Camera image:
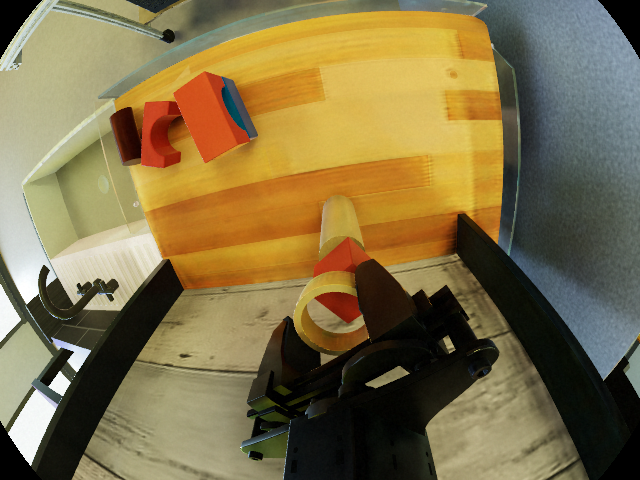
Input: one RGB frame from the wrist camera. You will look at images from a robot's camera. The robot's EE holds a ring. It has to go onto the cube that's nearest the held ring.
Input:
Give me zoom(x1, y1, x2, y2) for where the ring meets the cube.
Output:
zoom(230, 190, 430, 390)
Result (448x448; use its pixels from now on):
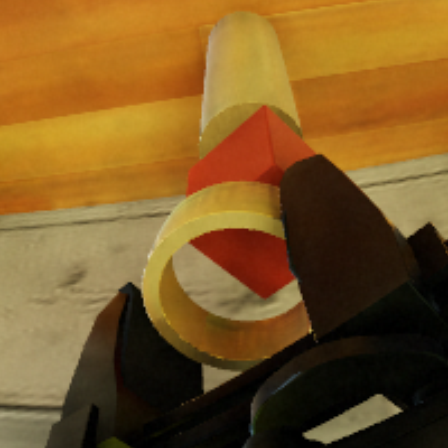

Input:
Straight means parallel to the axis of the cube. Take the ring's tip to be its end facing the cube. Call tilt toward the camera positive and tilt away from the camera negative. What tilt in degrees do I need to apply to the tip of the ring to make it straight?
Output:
+10°

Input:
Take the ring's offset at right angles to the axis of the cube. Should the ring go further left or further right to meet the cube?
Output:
right

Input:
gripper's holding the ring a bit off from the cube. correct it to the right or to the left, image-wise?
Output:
to the right

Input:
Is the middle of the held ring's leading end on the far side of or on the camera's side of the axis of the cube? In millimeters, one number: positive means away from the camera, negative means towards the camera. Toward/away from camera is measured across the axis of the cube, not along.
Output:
2

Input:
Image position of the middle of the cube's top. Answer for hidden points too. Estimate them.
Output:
(269, 239)

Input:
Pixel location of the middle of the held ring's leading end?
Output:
(244, 262)

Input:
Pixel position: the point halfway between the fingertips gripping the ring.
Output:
(239, 262)

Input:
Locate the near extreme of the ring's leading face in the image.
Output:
(239, 180)

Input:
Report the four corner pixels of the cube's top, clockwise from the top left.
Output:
(180, 238), (274, 162), (356, 237), (264, 302)

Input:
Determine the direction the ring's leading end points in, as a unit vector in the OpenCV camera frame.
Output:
[0.14, -0.28, 0.95]

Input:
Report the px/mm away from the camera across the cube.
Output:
3.3

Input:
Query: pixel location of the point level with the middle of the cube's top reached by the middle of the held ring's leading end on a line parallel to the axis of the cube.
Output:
(244, 246)

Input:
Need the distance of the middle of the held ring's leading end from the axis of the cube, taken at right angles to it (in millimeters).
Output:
6 mm
